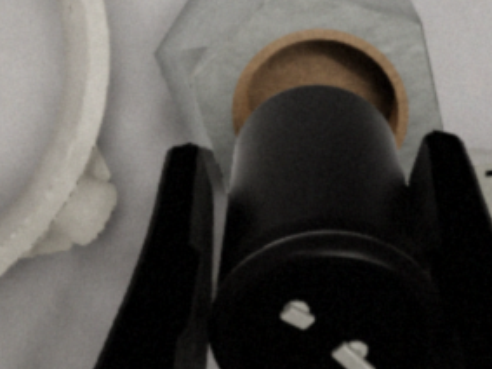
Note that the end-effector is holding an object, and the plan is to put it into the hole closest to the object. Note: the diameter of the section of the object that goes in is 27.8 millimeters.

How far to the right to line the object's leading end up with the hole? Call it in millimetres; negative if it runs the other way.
+0.5
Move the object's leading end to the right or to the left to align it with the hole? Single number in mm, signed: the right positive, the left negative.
+0.5
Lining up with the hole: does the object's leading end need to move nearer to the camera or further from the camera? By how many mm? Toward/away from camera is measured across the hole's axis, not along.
Nearer, 0.2 mm
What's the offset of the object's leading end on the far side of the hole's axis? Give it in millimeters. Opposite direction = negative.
+0.2
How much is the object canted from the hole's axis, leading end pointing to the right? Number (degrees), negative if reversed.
-3
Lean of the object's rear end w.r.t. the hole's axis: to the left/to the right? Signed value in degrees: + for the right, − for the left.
+3
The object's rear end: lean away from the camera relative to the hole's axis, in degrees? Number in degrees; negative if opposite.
+7
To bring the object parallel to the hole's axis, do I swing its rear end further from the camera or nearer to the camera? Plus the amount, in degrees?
Nearer, 7 degrees
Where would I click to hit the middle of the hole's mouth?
[320, 116]
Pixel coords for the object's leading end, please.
[315, 154]
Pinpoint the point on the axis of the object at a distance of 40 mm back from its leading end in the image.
[325, 316]
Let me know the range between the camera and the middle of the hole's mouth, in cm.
14.0 cm
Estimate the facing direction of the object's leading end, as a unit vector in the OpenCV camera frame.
[-0.05, -0.52, 0.85]
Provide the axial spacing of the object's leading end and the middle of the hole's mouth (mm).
18.5 mm
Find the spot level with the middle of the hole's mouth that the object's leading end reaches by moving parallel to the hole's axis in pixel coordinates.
[317, 116]
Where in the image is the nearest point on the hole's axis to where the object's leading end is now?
[318, 153]
